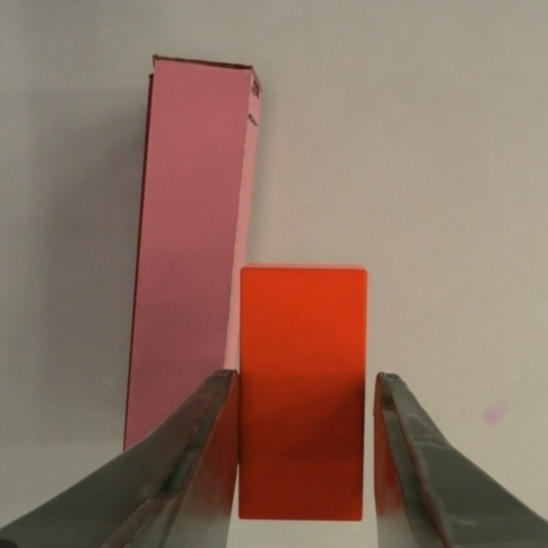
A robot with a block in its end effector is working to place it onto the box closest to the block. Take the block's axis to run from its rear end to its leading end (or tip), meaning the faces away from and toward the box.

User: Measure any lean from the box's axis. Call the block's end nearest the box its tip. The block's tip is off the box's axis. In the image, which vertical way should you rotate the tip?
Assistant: Up
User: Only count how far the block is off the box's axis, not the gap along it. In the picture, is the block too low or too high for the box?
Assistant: It's too low in the picture.
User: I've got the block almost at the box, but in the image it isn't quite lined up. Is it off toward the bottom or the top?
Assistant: bottom
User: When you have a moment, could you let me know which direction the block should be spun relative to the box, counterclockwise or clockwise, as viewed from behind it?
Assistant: Clockwise
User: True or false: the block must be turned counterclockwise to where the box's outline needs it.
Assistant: False
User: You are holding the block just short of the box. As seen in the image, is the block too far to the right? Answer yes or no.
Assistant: Yes
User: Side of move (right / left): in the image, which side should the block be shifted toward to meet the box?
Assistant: Left
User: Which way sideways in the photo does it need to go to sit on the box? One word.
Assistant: left
